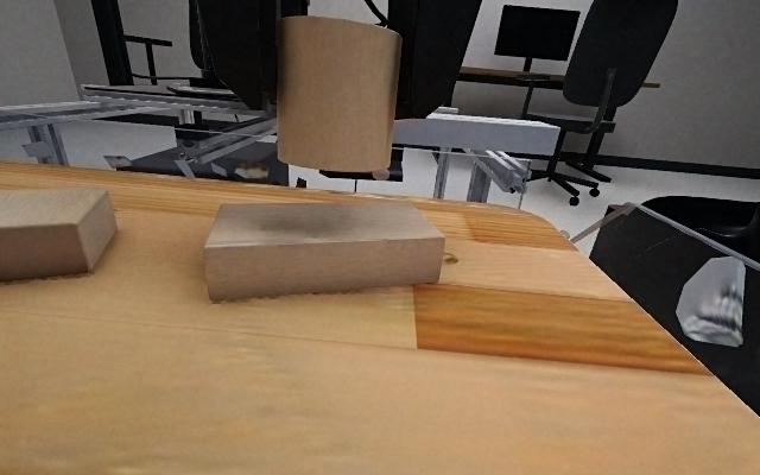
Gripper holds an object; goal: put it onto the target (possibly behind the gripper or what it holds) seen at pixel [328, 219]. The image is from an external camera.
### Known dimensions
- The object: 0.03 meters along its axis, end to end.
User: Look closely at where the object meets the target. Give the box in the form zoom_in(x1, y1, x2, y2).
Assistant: zoom_in(90, 0, 500, 410)
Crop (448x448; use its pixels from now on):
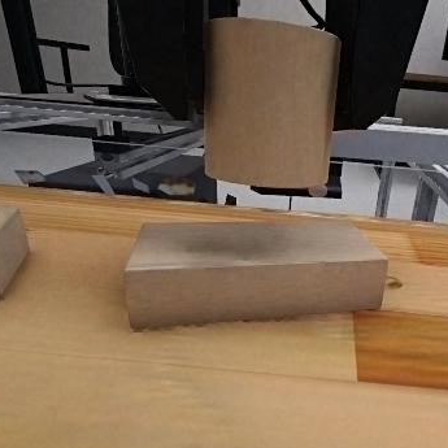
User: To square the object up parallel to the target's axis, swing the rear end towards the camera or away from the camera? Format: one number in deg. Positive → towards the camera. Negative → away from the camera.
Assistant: 4
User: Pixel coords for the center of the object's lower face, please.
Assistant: (267, 176)
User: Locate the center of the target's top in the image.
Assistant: (260, 239)
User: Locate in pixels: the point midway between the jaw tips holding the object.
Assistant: (269, 119)
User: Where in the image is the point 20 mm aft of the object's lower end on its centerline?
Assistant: (271, 86)
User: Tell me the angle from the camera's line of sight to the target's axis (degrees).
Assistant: 68
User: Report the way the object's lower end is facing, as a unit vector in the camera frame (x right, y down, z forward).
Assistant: [-0.09, 0.93, 0.35]
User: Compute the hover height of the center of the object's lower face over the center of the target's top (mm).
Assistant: 16.3
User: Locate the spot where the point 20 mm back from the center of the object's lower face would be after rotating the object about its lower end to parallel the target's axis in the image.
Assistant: (270, 86)
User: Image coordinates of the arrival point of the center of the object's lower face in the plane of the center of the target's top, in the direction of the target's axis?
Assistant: (266, 238)
